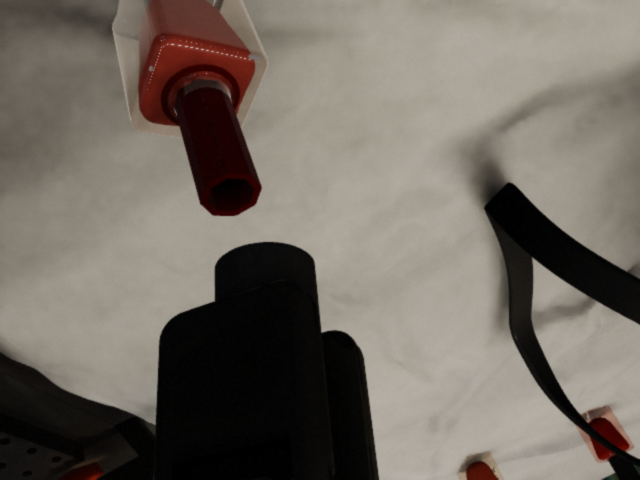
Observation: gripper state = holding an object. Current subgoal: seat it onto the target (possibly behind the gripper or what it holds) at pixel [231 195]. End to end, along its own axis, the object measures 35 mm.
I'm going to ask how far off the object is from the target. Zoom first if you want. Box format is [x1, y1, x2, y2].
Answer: [90, 70, 420, 400]
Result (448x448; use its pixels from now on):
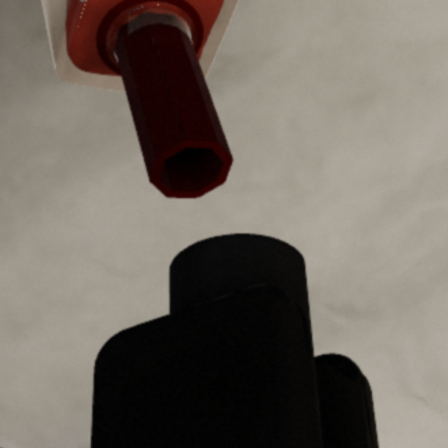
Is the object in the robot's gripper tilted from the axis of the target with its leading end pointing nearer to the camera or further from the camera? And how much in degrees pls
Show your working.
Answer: If it were straight, the object would be seen about 54° from end-on
It's seen about 60° from end-on
Its rear end leans 60 - 54 = 6° further from the camera, so its leading end points nearer to the camera
So: 6° nearer
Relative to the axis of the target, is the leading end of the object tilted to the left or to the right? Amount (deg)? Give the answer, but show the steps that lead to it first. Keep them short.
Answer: Leading end at (237, 268)
10 mm back along its center line: (241, 341)
If it were straight, that would be at (258, 333)
The difference has a component of 19.0 px to the left
At about 8.53 px/mm, that's 19.0 / 8.53 = 2.2 mm
Its rear end leans asin(2.2 / 10) = 13° that way, so its leading end points to the right
So: 13° right
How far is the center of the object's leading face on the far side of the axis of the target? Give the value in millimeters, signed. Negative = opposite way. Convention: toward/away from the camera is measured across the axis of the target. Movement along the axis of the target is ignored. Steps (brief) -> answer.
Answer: Leading end at (237, 268), target at (191, 170)
Gap along the axis ≈ 25.6 mm
Pushed straight on, it lands at (192, 129)
Its miss has a component of 38.9 px nearer to the camera
Scale that way ≈ 4.84 px/mm
Offset = 38.9 / 4.84 = 8.0 mm
So: -8.0
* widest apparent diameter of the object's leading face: 136 px
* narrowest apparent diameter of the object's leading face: 67 px
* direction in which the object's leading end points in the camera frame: [-0.09, -0.85, 0.53]
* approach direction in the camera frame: [-0.30, -0.74, 0.60]
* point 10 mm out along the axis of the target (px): (207, 219)
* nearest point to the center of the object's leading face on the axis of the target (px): (234, 307)
